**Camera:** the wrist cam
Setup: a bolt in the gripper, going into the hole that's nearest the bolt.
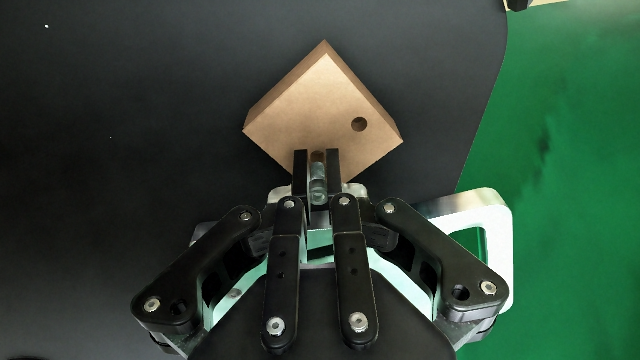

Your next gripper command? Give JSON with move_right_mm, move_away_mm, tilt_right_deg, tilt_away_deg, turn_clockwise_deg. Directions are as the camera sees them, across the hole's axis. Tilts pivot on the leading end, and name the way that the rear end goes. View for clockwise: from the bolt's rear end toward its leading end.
{"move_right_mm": 0.1, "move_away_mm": -4.9, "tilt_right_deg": 0, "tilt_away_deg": -6, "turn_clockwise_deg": 0}
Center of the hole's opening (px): [317, 157]
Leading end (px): [317, 167]
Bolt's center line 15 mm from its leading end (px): [318, 184]
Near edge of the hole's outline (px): [317, 150]
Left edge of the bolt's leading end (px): [310, 167]
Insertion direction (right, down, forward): [-0.02, -0.56, 0.83]
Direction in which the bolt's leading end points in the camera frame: [-0.02, -0.65, 0.76]
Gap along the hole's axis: 2.6 mm
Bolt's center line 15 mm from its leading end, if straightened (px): [317, 182]
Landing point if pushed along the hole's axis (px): [317, 164]
